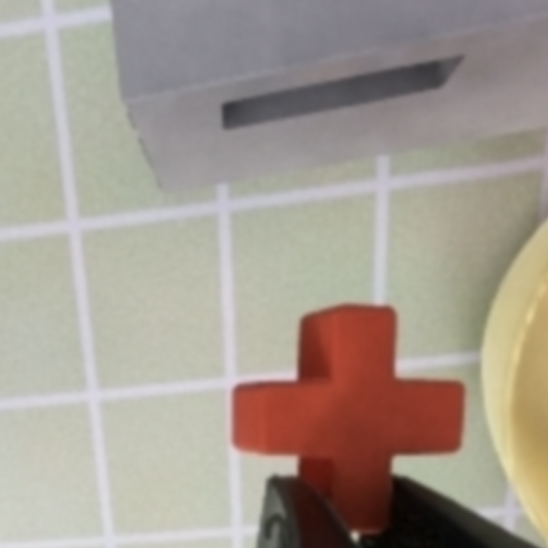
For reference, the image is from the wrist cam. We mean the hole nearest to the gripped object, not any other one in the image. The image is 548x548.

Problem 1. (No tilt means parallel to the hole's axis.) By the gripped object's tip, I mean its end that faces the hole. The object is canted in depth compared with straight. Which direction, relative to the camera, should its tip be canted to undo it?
Toward the camera

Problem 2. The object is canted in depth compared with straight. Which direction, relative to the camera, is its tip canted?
Away from the camera

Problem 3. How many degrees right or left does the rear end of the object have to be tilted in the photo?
5.1° right.
